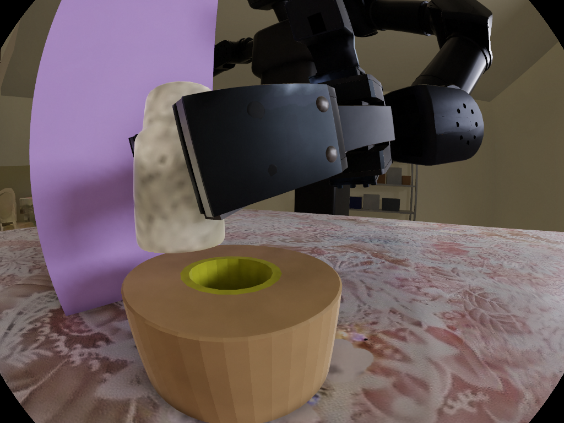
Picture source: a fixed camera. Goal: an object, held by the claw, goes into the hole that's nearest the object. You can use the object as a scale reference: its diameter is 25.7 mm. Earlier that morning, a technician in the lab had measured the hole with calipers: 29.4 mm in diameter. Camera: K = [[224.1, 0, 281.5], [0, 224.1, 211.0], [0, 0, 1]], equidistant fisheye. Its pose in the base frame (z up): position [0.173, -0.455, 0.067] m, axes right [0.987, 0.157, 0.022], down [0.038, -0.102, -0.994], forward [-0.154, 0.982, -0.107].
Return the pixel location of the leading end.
[181, 244]
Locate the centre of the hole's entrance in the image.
[230, 271]
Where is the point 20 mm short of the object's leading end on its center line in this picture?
[178, 174]
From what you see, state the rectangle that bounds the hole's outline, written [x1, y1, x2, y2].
[189, 258, 272, 289]
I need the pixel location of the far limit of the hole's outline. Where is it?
[226, 258]
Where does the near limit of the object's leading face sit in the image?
[175, 255]
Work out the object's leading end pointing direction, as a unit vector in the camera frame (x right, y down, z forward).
[0.03, 1.00, 0.06]
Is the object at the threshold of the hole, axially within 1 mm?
no
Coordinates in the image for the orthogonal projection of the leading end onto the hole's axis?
[229, 235]
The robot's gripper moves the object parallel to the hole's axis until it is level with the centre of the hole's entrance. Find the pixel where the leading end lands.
[185, 286]
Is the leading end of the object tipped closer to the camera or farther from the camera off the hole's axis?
closer
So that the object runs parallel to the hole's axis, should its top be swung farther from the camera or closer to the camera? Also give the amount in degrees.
3 deg closer
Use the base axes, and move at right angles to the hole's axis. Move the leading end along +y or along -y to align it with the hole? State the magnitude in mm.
17 mm +y
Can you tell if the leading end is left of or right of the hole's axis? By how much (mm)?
15 mm left
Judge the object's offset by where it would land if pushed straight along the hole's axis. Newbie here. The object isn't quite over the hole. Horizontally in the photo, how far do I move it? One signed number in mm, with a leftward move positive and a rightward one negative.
-15 mm
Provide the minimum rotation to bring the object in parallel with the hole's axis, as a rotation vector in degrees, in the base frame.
[2, 3, 0]
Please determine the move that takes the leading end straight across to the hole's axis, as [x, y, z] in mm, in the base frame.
[8.4, 16.6, 0.0]
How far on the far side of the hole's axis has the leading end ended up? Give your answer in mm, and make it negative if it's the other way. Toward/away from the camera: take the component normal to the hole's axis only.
-11
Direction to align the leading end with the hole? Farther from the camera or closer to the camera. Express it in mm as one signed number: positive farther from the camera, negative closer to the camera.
11
